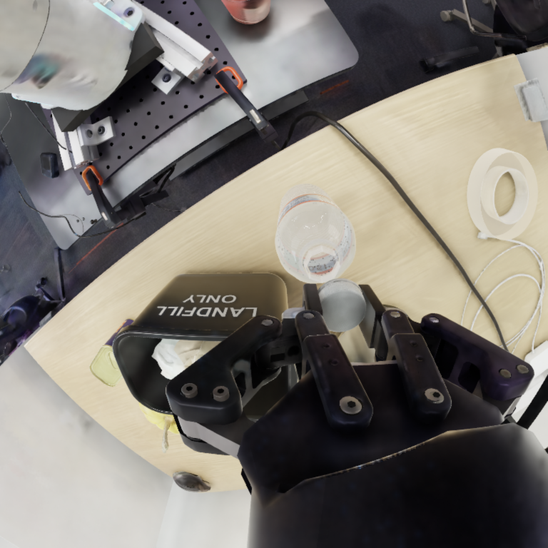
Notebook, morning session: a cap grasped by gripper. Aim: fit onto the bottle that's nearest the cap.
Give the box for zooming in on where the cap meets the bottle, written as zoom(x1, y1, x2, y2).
zoom(280, 220, 400, 340)
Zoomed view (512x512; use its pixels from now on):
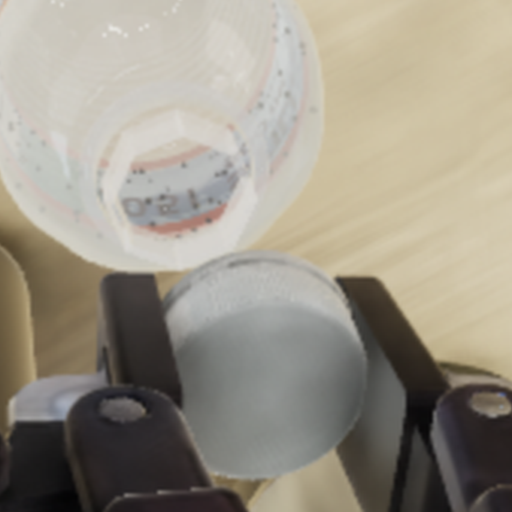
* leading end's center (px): [250, 346]
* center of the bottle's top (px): [181, 201]
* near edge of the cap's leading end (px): [224, 254]
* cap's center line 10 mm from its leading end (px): [262, 385]
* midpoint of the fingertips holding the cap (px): [237, 336]
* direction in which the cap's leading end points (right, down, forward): [0.04, -0.42, 0.91]
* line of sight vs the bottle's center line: 24 degrees
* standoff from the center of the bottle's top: 28.1 mm
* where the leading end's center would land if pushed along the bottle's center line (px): [221, 253]
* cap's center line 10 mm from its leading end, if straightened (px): [262, 386]
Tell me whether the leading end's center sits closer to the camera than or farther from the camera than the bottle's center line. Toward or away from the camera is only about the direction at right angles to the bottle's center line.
farther
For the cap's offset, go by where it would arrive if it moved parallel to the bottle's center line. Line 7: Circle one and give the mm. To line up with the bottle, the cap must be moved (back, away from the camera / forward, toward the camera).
Forward, toward the camera, 10.4 mm
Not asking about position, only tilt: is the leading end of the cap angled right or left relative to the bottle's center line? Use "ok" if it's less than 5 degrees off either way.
ok
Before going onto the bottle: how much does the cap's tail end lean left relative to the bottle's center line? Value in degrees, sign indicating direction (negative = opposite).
0
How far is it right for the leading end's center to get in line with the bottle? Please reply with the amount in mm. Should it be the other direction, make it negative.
-3.6
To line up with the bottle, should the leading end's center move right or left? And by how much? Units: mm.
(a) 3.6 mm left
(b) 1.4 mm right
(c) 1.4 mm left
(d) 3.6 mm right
a
